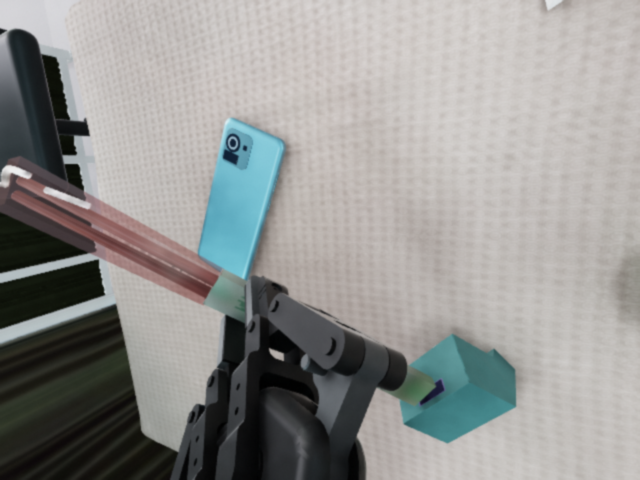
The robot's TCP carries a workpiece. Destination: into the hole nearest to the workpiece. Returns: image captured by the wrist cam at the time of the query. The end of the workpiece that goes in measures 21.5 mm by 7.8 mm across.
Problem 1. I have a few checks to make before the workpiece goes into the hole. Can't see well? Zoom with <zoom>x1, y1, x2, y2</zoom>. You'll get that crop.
<zoom>380, 340, 480, 440</zoom>
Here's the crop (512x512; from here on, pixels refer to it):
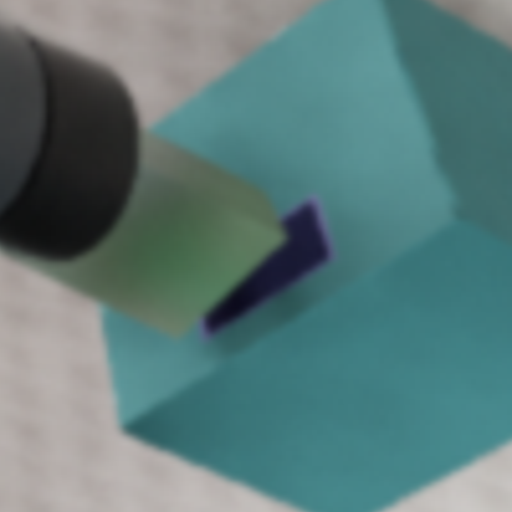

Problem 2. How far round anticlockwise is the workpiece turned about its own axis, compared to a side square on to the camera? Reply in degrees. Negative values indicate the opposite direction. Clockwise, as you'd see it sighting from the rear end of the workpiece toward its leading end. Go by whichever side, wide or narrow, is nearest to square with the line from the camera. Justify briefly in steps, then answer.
Across its leading end, its midline runs from (169, 316) to (276, 213)
Square to the camera, that would run from (192, 346) to (250, 187)
So it's rolled about 34° clockwise
Answer: -34

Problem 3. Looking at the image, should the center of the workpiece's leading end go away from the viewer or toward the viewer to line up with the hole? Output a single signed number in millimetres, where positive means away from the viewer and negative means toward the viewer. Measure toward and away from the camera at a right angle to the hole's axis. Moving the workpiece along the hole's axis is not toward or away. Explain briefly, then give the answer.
Leading end at (222, 265), hole at (259, 268)
Gap along the axis ≈ 4.5 mm
Pushed straight in, it lands at (246, 277)
Its miss has a component of 9.3 px away from the viewer
Scale that way ≈ 5.64 px/mm
Offset = 9.3 / 5.64 = 1.6 mm
Answer: -1.6

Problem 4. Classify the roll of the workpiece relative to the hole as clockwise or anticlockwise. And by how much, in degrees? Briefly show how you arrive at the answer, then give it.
Across its leading end, its midline runs from (169, 316) to (276, 213)
Matched to the hole, that would run from (165, 302) to (281, 227)
So it's rolled about 11° anticlockwise
Answer: anticlockwise, 11°
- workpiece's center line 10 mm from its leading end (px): (166, 237)
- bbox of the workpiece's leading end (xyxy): [160, 190, 287, 341]
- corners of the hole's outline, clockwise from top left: (194, 277), (312, 199), (330, 258), (207, 336)
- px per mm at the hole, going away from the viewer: 5.7
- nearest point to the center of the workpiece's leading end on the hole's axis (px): (235, 256)
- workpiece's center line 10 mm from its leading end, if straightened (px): (165, 238)
